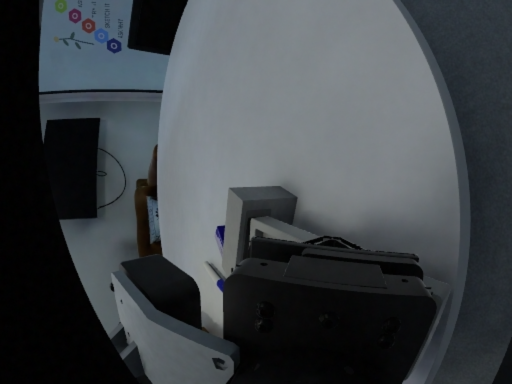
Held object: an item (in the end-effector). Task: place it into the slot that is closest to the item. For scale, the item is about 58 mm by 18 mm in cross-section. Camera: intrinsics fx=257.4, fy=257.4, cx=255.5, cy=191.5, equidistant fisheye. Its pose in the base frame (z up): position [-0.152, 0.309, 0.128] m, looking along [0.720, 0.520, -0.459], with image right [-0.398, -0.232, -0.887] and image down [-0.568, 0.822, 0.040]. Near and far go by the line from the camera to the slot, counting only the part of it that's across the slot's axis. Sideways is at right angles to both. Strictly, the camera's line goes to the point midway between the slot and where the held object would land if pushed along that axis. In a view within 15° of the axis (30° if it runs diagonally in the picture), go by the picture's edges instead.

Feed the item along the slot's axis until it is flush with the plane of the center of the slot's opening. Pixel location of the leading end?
(252, 242)
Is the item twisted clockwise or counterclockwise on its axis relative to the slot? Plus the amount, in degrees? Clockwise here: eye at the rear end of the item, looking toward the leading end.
clockwise, 1°
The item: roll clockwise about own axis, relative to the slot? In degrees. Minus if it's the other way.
+1
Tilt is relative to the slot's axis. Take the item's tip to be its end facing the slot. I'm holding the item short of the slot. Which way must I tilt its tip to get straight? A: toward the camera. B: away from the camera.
A
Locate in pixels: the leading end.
(257, 247)
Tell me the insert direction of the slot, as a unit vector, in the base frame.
[0.97, 0.25, 0.00]
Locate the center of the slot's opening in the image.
(254, 245)
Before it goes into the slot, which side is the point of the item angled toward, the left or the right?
It's angled toward the left.
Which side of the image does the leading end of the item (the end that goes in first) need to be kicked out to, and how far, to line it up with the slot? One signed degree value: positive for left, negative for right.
-12°
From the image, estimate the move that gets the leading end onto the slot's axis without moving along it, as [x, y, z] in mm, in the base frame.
[-0.9, 3.7, -1.8]
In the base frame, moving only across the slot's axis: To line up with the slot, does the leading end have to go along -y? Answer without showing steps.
no
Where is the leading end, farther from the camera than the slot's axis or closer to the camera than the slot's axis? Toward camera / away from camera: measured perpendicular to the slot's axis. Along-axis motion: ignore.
closer
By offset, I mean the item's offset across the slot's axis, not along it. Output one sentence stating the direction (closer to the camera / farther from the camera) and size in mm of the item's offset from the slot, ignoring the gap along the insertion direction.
The item is 4 mm closer to the camera.
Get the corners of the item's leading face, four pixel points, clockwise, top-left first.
(250, 217), (267, 215), (263, 273), (247, 277)
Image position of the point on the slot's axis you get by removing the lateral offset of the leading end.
(258, 250)
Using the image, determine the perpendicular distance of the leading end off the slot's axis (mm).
4 mm
